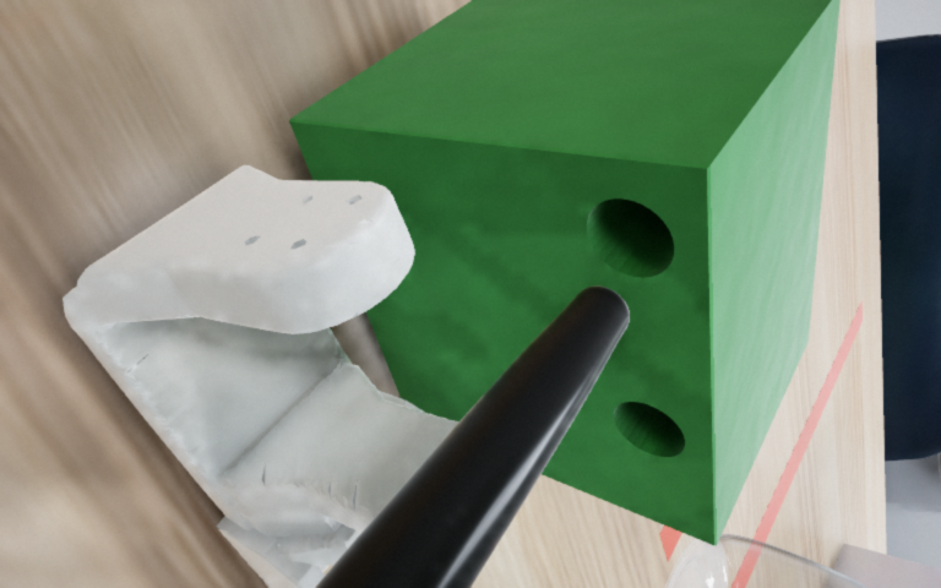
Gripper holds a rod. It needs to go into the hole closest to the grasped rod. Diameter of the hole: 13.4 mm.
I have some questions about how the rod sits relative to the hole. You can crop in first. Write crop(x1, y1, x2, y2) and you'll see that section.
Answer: crop(440, 100, 790, 450)
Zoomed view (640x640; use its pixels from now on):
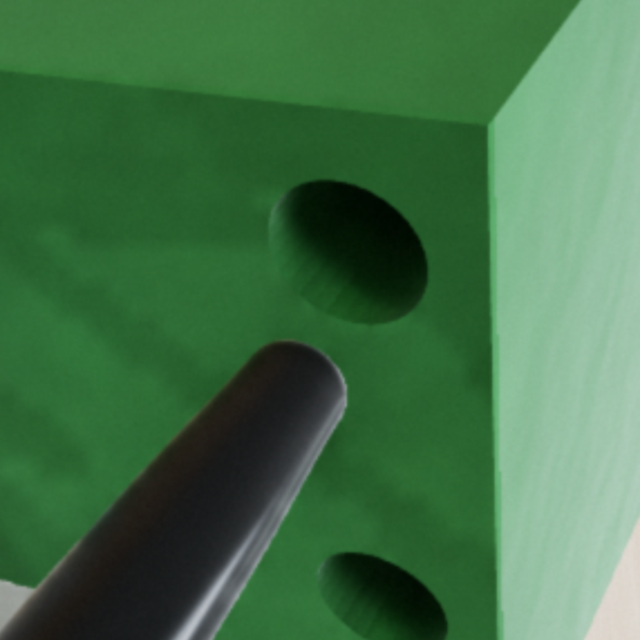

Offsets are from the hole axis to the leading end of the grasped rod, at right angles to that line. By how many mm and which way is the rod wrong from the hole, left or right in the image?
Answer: 2.8 mm right

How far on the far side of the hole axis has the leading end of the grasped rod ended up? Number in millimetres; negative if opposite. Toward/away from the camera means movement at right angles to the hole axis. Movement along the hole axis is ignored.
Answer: -4.0
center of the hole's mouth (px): (345, 254)
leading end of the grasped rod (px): (309, 367)
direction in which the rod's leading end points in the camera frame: [0.56, -0.60, 0.56]
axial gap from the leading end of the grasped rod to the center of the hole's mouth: 15.0 mm
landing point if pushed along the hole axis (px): (399, 245)
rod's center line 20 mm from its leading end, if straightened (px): (158, 573)
